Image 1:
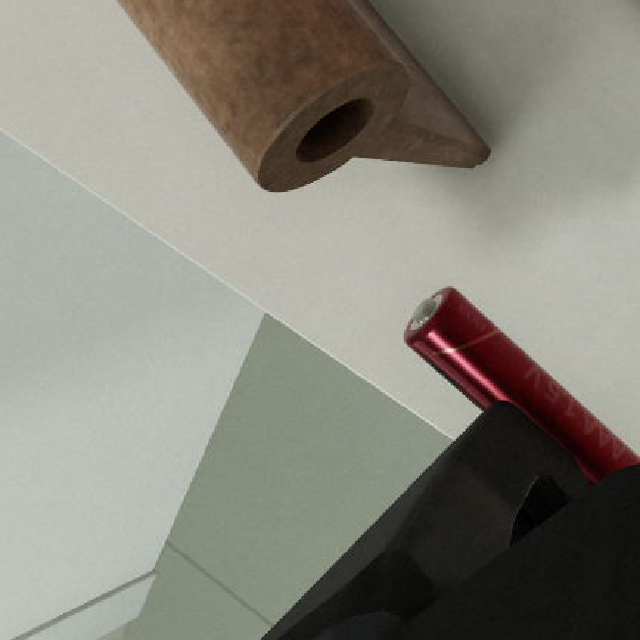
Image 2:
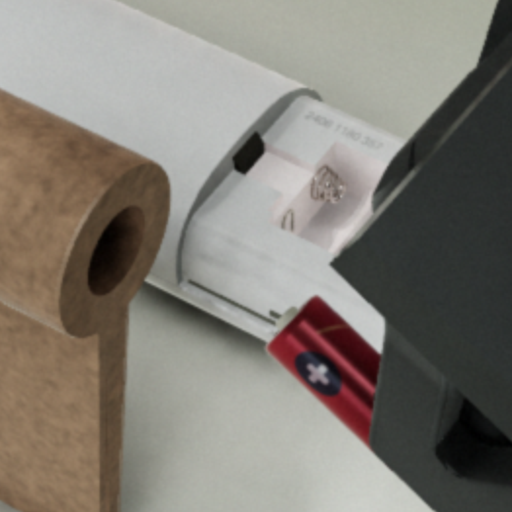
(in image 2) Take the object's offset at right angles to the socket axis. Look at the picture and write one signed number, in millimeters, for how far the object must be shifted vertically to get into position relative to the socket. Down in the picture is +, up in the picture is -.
+2.2 mm
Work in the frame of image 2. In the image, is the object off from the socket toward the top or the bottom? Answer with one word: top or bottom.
top
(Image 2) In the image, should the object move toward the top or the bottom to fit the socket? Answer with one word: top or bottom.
bottom
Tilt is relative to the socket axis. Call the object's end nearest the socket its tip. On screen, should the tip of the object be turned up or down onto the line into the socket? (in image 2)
down
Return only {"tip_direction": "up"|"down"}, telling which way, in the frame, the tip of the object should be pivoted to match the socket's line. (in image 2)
{"tip_direction": "down"}
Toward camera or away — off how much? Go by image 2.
8.2 mm toward the camera.
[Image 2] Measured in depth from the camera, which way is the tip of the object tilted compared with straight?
Toward the camera
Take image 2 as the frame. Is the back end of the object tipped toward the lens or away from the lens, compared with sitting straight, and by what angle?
Away from the lens, 22.5°
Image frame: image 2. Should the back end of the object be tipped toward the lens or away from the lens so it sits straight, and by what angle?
Toward the lens, 22.5°
